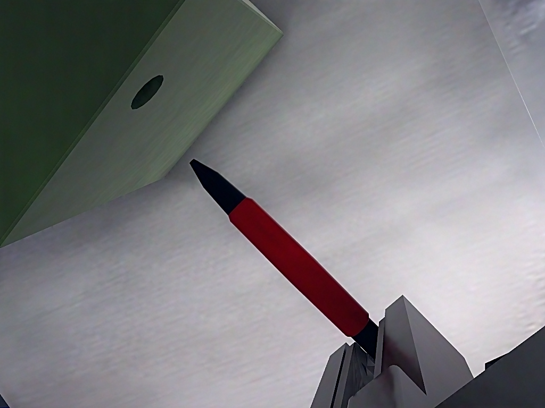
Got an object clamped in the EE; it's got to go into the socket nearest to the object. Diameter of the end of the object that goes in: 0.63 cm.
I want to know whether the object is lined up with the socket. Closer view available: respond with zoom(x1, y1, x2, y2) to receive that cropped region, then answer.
zoom(50, 0, 350, 300)
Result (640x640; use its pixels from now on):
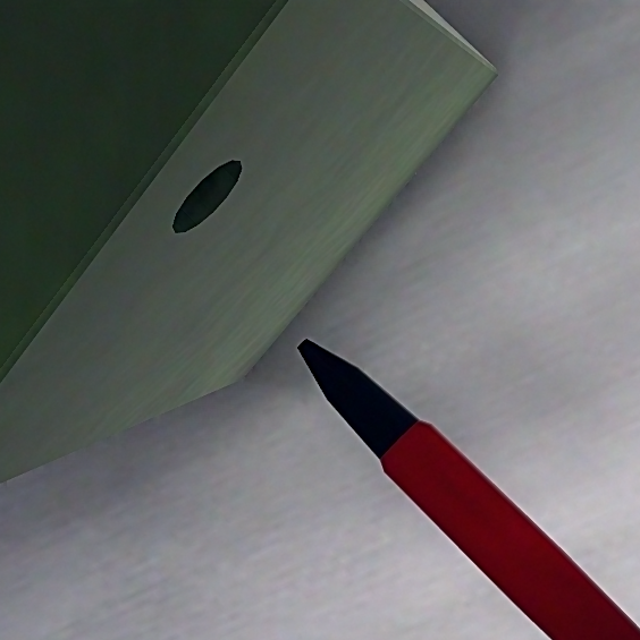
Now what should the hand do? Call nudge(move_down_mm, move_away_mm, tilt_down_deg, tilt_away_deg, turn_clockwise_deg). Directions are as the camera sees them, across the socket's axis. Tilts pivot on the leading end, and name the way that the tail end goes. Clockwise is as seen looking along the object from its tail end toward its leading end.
nudge(-3.7, -1.4, -2, 1, 0)
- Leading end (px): (302,343)
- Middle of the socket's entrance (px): (207,197)
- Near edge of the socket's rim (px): (196,185)
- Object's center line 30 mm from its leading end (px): (545,584)
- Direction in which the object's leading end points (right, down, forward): [-0.71, -0.70, 0.00]
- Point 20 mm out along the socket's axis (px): (378,355)
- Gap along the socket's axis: 14 mm
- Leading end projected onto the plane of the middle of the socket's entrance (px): (181,231)
